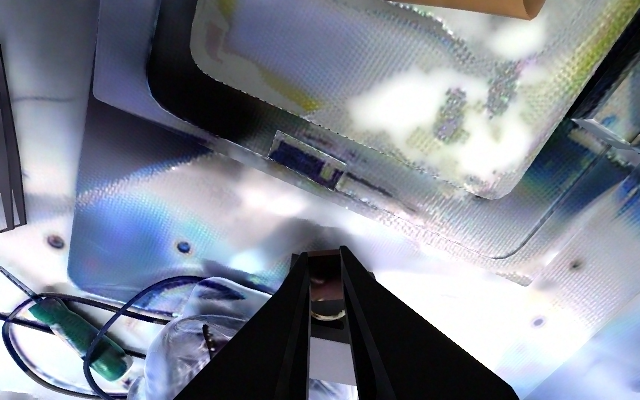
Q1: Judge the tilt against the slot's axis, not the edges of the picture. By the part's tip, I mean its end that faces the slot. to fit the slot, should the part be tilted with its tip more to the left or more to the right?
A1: left
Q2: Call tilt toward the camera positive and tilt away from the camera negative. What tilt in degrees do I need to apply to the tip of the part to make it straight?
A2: +15°
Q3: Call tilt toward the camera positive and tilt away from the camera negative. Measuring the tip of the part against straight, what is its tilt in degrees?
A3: -15°
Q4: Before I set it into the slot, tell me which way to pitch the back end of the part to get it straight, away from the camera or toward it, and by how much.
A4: Away from the camera by 15°
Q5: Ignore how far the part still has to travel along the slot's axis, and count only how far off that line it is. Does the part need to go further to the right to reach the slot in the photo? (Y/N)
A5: N
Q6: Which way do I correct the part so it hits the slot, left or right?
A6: left
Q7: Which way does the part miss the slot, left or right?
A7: right
